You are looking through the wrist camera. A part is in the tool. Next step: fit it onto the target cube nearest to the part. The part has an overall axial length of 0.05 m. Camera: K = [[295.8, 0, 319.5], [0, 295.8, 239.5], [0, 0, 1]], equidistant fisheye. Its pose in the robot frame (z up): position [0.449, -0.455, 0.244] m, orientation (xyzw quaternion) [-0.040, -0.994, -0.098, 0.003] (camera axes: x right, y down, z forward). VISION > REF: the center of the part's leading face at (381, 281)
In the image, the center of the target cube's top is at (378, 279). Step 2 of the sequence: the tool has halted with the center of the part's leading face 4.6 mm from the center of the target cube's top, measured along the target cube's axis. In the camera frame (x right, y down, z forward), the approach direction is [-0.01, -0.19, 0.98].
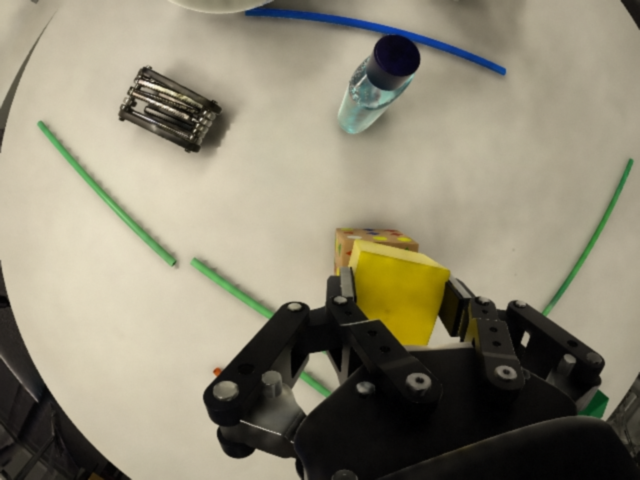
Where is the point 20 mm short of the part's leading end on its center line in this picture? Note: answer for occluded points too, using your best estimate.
(386, 290)

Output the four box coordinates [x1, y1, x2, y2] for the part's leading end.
[337, 238, 424, 320]

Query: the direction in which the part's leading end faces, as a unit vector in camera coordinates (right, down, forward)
[0.05, -0.14, 0.99]

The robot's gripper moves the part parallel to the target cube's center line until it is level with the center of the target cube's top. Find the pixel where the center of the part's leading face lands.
(380, 279)

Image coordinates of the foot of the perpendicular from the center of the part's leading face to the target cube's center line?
(379, 282)

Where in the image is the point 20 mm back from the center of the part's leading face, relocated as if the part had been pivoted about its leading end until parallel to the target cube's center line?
(388, 292)

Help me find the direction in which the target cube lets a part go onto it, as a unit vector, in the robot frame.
[0.00, 0.00, -1.00]

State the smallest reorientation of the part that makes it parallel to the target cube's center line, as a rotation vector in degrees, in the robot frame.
[-4, -4, 0]

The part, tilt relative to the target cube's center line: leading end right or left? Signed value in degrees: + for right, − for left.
4

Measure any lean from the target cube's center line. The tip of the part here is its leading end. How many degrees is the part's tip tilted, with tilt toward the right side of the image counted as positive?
4°

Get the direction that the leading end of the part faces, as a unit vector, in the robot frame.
[-0.06, 0.06, -1.00]

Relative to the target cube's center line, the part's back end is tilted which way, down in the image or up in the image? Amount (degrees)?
3 degrees up

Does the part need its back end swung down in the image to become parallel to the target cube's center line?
Yes

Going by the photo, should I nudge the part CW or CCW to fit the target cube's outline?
Nudge it 9° CCW.

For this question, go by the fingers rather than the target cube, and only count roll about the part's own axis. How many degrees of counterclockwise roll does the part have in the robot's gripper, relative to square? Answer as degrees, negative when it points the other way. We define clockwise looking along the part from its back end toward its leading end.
-11

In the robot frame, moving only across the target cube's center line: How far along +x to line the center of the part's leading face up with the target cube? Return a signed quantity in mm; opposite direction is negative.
1
